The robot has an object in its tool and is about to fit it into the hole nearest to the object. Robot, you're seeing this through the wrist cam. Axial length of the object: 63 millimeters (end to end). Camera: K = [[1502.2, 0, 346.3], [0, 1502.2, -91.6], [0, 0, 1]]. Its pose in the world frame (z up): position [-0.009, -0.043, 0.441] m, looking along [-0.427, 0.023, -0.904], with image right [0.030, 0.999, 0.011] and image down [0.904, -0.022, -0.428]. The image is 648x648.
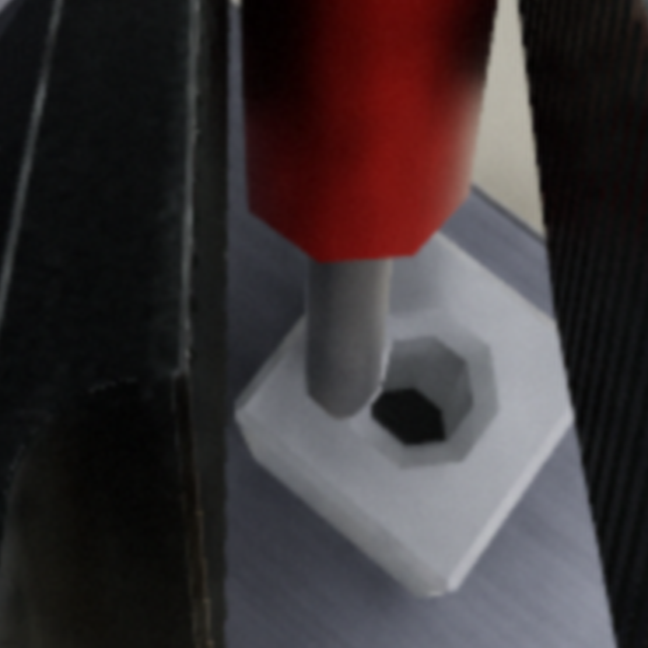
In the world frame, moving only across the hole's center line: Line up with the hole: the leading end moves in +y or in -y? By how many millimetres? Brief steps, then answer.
Move right ≈ 7.0 mm, along [0.03, 1.00, 0.00]
Move down in the image ≈ -2.1 mm, along [1.00, -0.03, 0.00]
y: 7.0 × 1.0 + -2.1 × -0.03 = 7.1 mm
Answer: +y, 7.1 mm
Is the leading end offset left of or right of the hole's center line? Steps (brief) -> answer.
Leading end at (340, 407), hole at (420, 386)
Gap along the axis ≈ 2.9 mm
Pushed straight in, it lands at (340, 411)
Its miss has a component of 81.2 px left
Scale that way ≈ 11.54 px/mm
Offset = 81.2 / 11.54 = 7.0 mm
Answer: Left
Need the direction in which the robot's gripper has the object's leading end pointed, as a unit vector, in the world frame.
[0.35, -0.03, -0.94]
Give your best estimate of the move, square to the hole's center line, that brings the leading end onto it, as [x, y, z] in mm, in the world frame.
[-1.9, 7.1, 0.0]
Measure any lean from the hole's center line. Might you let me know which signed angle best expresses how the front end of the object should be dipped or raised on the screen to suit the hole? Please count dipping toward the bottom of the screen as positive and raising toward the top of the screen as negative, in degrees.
-21°
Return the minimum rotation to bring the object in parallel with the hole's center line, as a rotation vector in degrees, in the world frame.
[2, 21, 0]
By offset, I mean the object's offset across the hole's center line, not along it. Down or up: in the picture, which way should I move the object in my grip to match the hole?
up
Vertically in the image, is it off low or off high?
Low
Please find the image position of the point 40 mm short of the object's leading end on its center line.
(357, 111)
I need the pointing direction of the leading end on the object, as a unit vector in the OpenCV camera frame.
[-0.03, 0.72, 0.69]
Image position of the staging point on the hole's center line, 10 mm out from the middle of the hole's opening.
(427, 369)
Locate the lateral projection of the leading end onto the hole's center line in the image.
(422, 381)
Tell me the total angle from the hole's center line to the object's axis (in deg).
21°
